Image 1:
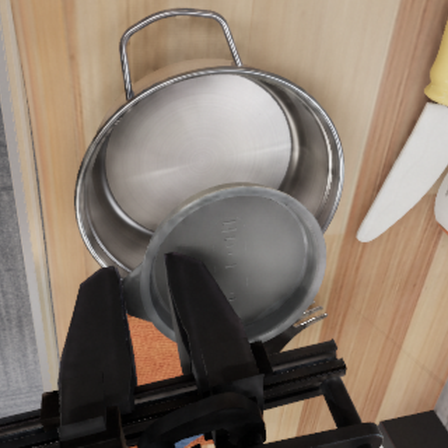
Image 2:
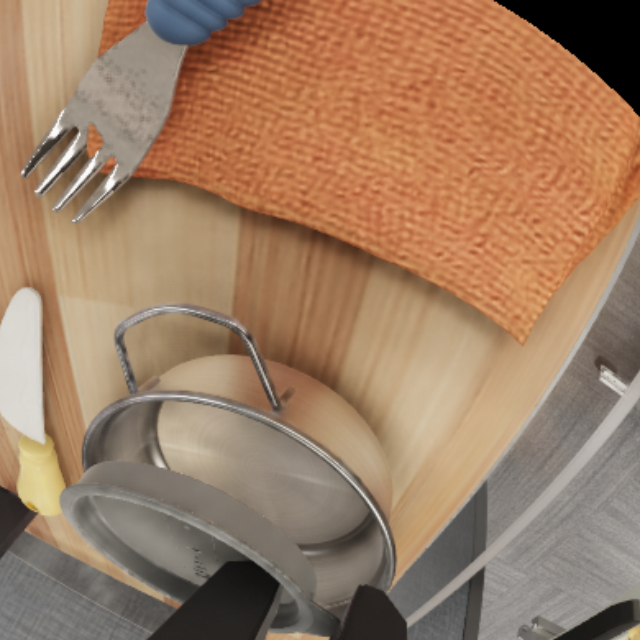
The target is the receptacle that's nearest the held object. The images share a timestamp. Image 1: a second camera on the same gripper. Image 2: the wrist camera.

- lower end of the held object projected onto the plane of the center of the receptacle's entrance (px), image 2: (219, 500)
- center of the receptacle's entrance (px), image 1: (219, 200)
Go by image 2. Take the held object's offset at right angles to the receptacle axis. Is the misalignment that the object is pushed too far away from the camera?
No
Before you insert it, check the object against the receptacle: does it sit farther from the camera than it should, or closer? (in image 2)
Closer
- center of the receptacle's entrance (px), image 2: (223, 537)
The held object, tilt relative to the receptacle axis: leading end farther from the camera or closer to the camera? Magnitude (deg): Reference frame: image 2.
closer, 7.4 degrees
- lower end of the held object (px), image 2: (195, 543)
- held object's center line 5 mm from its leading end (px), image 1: (235, 269)
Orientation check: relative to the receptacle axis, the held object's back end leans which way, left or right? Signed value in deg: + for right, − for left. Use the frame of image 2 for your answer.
2.2
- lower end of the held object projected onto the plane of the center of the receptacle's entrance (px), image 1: (222, 237)
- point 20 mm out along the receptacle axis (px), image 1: (233, 234)
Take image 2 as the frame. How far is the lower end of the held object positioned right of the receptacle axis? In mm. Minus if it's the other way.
-6
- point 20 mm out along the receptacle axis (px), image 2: (191, 595)
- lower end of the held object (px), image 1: (231, 262)
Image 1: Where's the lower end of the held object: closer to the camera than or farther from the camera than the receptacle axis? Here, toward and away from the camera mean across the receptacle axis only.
farther
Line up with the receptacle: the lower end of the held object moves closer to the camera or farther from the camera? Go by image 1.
closer
